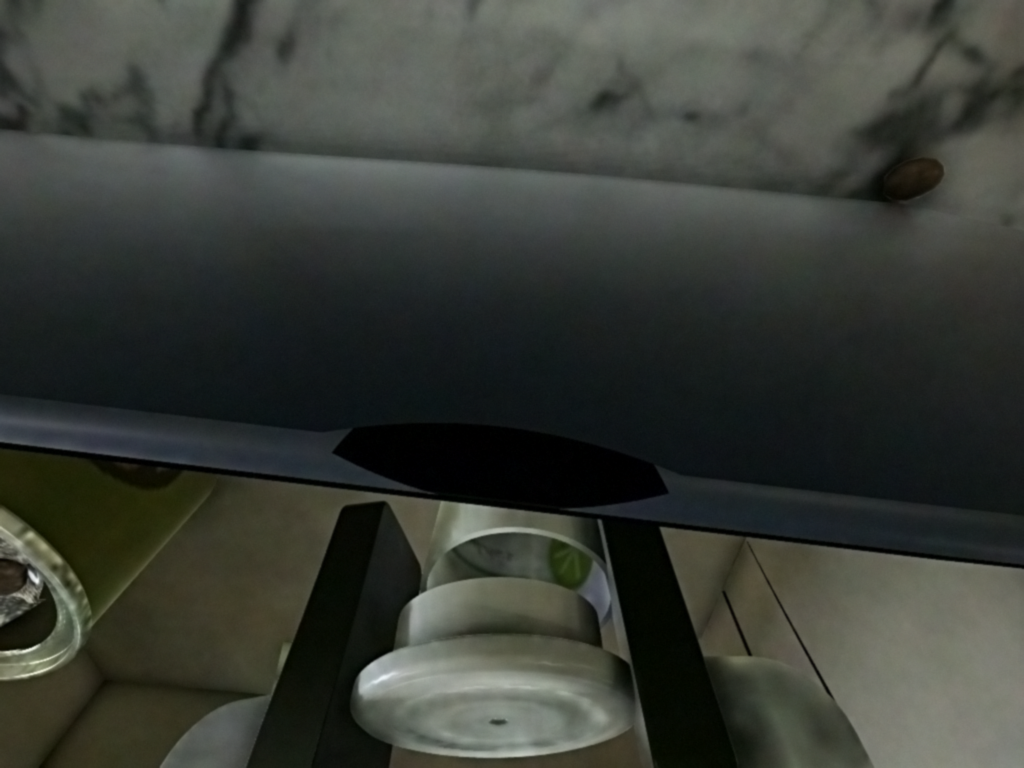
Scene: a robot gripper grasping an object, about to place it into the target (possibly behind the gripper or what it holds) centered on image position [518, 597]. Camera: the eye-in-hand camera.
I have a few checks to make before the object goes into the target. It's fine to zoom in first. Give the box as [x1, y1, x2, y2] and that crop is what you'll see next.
[330, 398, 700, 768]
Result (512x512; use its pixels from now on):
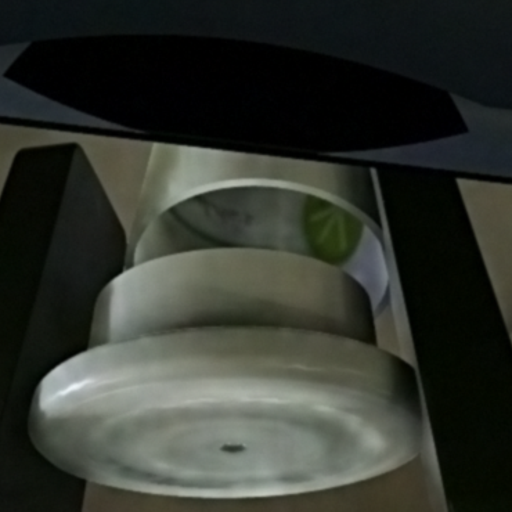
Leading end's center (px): (233, 316)
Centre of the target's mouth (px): (260, 275)
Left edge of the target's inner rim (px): (132, 267)
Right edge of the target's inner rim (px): (388, 284)
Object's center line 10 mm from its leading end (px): (233, 436)
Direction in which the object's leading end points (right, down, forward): [-0.02, -0.64, 0.77]
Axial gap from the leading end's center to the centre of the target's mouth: 6.1 mm
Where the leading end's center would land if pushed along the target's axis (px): (237, 263)
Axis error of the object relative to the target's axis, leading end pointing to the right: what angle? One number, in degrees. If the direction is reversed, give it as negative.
-4.0
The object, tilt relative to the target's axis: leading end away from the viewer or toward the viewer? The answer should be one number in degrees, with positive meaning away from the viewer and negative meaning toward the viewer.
-9.8
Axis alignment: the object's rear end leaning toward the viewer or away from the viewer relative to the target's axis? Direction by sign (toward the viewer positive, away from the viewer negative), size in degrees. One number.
-9.8
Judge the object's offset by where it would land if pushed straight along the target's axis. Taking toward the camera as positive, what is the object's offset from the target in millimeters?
1.8 mm
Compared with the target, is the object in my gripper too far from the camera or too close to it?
It's too close to the camera.
